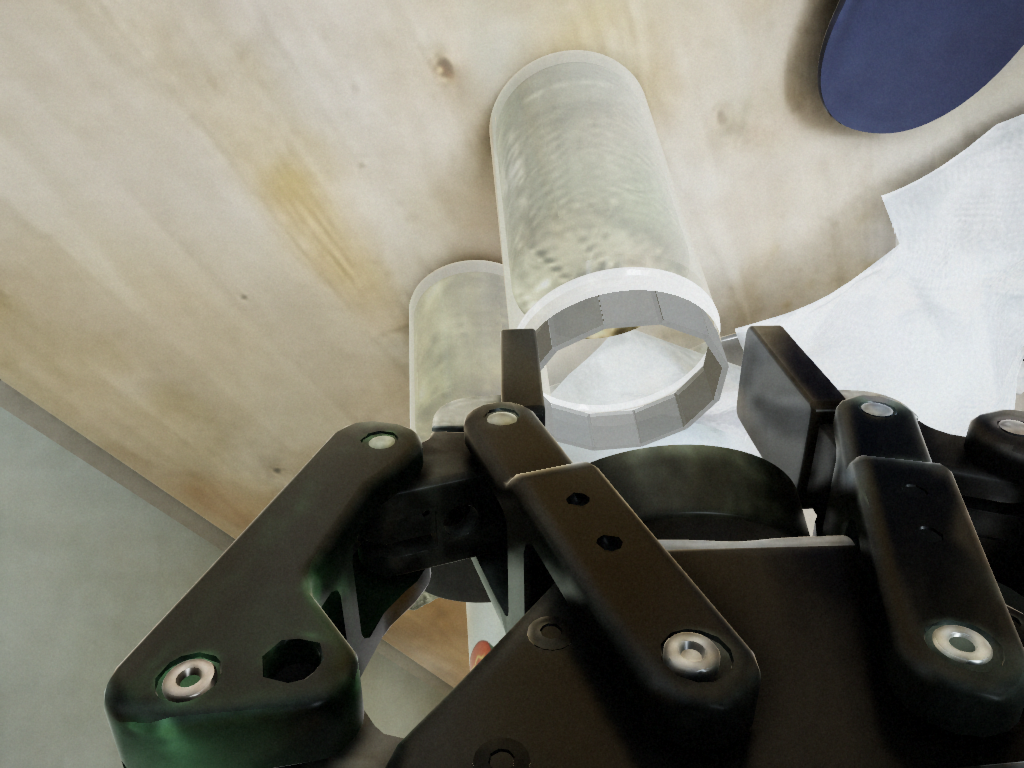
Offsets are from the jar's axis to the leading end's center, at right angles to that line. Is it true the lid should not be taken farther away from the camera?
No
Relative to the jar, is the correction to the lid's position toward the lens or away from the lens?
Away from the lens
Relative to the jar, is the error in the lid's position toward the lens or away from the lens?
Toward the lens
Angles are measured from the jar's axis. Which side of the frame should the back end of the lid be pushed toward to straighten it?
Right
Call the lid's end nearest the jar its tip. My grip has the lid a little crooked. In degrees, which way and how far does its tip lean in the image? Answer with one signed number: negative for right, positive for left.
-4°
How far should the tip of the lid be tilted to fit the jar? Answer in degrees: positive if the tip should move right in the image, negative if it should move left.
-4°
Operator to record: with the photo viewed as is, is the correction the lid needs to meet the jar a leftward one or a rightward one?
Leftward
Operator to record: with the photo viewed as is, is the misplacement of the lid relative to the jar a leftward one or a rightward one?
Rightward
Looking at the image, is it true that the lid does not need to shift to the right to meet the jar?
Yes
